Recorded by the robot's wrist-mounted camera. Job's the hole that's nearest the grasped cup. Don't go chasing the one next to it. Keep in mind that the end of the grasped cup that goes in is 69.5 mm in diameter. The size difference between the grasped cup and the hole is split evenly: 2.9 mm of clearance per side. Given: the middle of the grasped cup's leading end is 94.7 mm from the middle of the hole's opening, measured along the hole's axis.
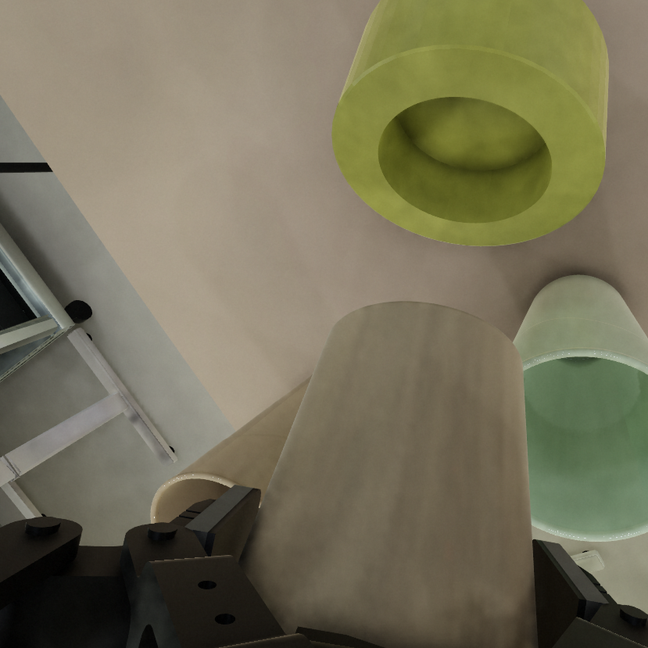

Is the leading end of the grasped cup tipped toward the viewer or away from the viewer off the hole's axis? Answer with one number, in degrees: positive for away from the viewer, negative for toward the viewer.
+10
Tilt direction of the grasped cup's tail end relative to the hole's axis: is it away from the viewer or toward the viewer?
Toward
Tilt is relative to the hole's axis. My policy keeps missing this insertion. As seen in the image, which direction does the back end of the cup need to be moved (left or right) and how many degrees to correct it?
Left, 2 degrees
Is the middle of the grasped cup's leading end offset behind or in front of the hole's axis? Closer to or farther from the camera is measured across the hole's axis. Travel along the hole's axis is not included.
In front
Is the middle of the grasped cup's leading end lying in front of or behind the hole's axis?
In front
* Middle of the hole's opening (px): [462, 169]
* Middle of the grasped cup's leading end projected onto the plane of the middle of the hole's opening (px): [465, 148]
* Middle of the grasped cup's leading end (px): [423, 359]
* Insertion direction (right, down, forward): [0.19, -0.89, 0.43]
